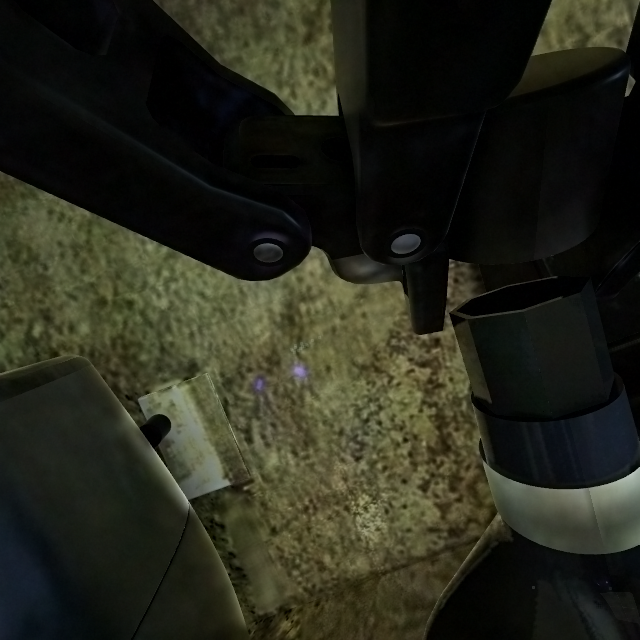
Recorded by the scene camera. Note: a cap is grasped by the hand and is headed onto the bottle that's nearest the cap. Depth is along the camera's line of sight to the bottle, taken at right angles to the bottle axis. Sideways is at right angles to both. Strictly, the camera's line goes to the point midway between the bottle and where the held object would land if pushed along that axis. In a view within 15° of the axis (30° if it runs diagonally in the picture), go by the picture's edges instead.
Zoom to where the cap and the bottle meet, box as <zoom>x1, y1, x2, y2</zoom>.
<zoom>290, 30, 640, 380</zoom>
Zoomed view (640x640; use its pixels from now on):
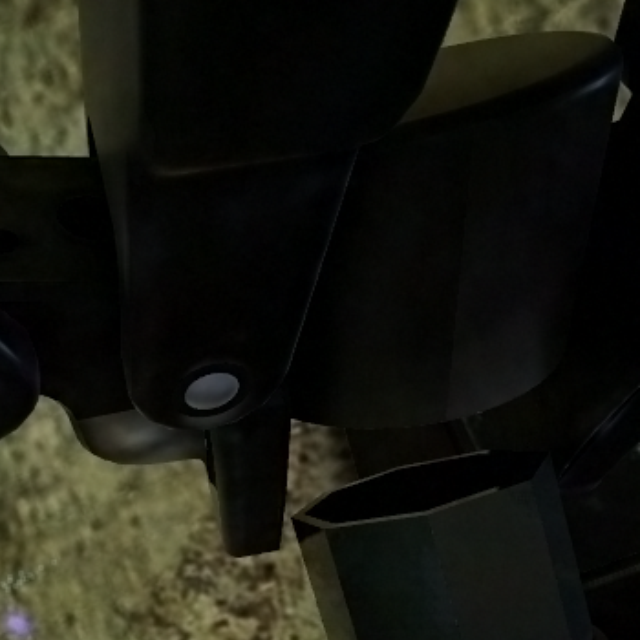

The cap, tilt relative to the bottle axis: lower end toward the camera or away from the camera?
away

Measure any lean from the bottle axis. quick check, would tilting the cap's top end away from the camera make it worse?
no

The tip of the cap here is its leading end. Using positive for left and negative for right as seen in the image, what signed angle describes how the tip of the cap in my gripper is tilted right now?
13.3°

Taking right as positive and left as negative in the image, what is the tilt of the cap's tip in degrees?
-13.3°

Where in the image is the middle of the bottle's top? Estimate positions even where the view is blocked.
[410, 486]

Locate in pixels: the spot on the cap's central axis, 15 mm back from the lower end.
[390, 213]

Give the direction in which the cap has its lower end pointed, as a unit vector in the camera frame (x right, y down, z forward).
[0.28, 0.75, 0.60]

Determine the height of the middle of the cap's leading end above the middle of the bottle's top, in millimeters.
15.6 mm

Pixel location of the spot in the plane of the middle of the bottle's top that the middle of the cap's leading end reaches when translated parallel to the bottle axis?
[422, 481]
